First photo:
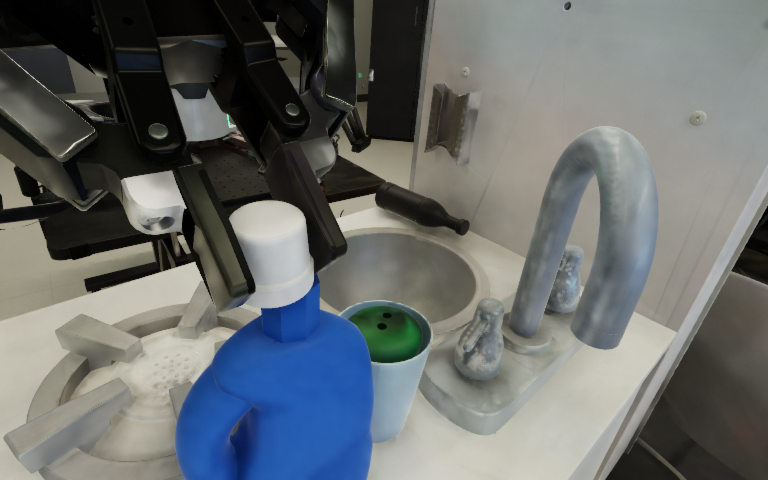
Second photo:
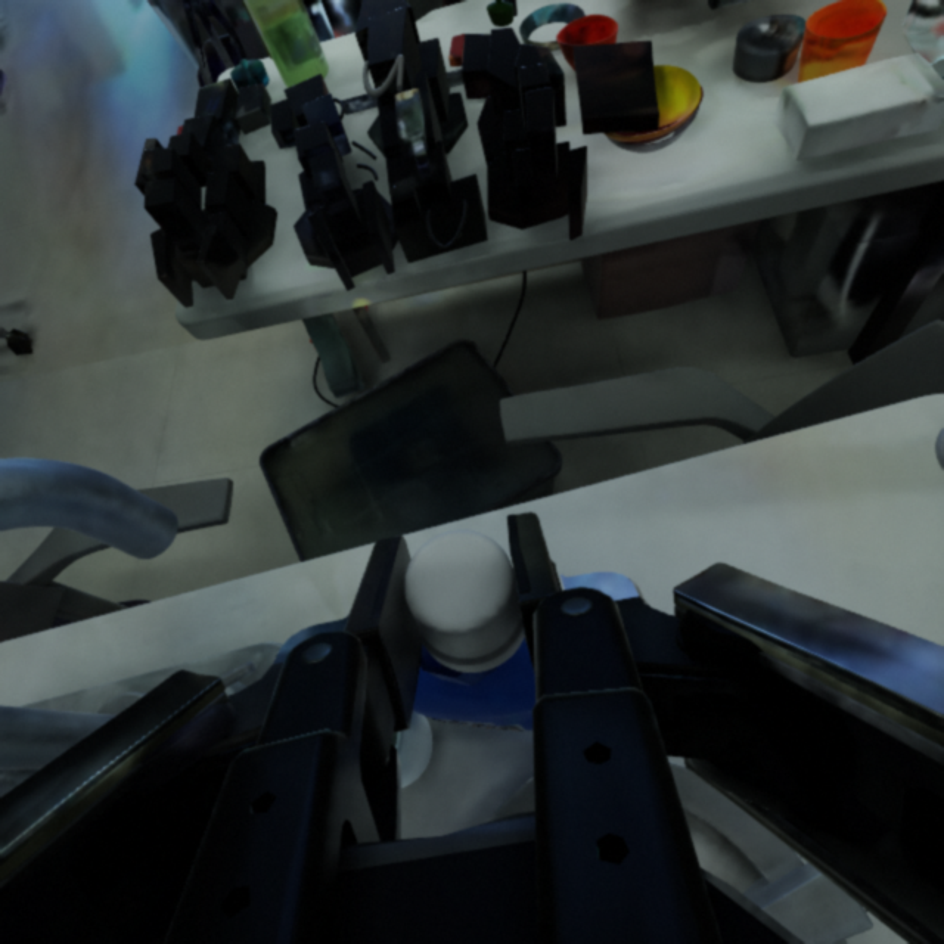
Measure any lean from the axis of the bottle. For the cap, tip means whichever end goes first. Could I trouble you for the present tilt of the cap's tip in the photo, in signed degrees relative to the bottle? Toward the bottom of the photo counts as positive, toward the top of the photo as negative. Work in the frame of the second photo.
+6°
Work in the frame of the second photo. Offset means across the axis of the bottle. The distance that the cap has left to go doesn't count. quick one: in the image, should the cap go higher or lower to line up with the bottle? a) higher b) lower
b
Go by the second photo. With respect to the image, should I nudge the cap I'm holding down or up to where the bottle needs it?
down
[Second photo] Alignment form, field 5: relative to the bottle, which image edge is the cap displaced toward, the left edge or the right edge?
Right edge
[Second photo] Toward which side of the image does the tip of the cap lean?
Left
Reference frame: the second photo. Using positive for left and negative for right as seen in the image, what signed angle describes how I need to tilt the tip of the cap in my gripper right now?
-3°
